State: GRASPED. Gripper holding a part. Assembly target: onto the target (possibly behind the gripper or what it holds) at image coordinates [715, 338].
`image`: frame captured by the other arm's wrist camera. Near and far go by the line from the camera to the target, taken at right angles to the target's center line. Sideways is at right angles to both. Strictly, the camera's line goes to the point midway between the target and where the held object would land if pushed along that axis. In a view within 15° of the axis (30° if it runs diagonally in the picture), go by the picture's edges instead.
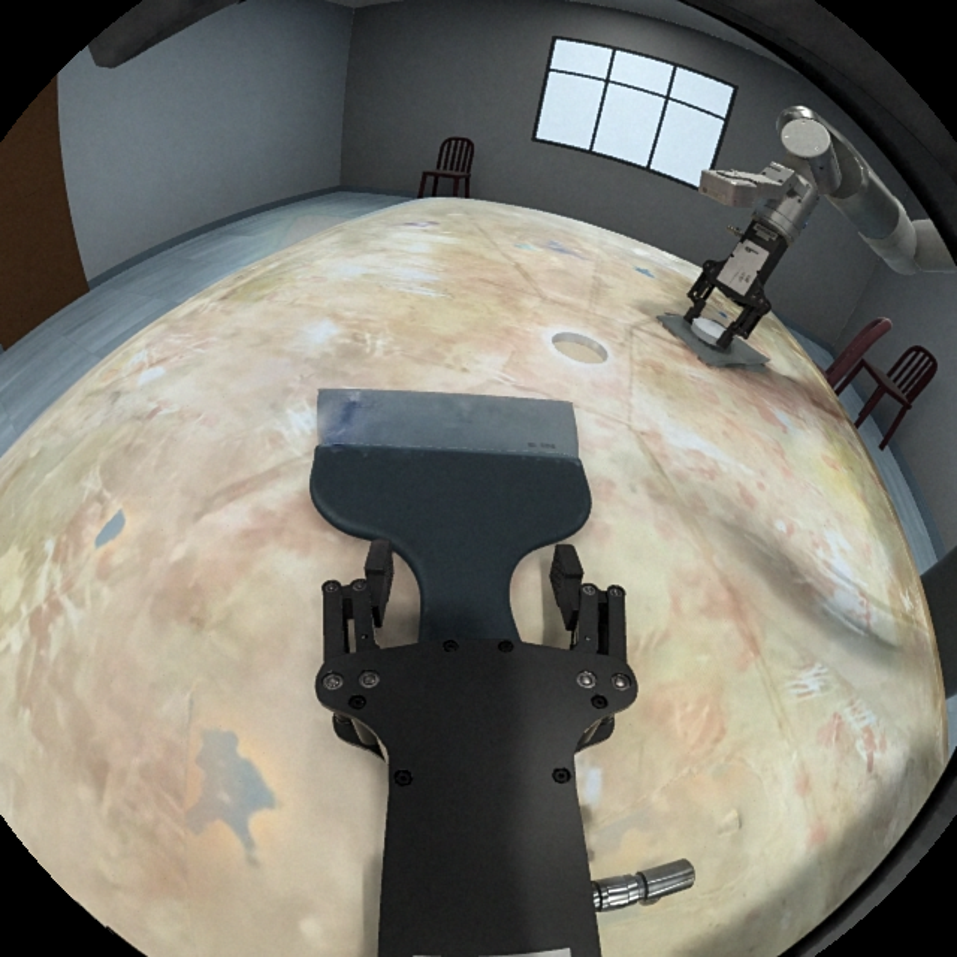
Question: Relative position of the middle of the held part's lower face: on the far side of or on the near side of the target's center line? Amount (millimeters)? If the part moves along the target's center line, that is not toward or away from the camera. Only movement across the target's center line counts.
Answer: Unclear from this view: somewhere between 34.0 mm to the near side and 7.0 mm to the near side. A closer look or another angle would help.
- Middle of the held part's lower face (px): (710, 335)
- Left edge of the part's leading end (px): (691, 325)
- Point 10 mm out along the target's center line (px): (718, 331)
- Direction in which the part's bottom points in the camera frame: [-0.08, 0.64, 0.76]
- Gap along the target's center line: 4.3 mm
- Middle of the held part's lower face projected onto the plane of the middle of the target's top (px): (708, 338)
